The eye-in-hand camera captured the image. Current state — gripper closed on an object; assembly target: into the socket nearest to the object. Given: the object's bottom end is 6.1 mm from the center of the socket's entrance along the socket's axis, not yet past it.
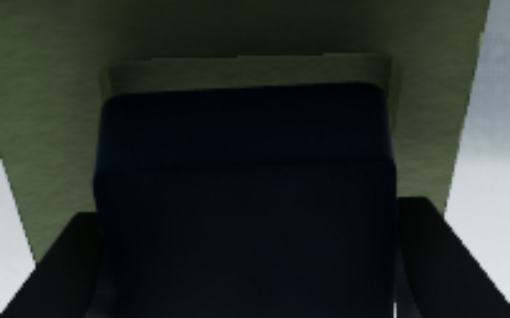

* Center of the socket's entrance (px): [252, 140]
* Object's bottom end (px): [250, 185]
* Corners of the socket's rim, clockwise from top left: [94, 61], [405, 51], [384, 206], [123, 214]
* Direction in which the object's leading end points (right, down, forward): [-0.02, -0.66, 0.75]
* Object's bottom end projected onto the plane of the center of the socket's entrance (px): [249, 142]

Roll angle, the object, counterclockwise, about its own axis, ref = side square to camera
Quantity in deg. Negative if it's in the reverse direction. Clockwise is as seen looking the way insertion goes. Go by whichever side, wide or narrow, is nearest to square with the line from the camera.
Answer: 3

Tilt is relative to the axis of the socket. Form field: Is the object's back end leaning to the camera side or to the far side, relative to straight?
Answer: The back end leans 13° to the camera side.

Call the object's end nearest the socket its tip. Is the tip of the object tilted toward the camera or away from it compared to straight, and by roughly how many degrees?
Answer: Away from the camera, 13°

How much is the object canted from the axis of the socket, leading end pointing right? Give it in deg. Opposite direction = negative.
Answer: 1

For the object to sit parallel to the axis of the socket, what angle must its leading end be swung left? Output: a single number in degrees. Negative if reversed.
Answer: 1

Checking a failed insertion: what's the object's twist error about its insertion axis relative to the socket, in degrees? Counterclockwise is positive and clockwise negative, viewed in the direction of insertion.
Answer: 2°

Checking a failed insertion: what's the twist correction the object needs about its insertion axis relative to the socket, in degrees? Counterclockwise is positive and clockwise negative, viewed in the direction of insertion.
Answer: -2°
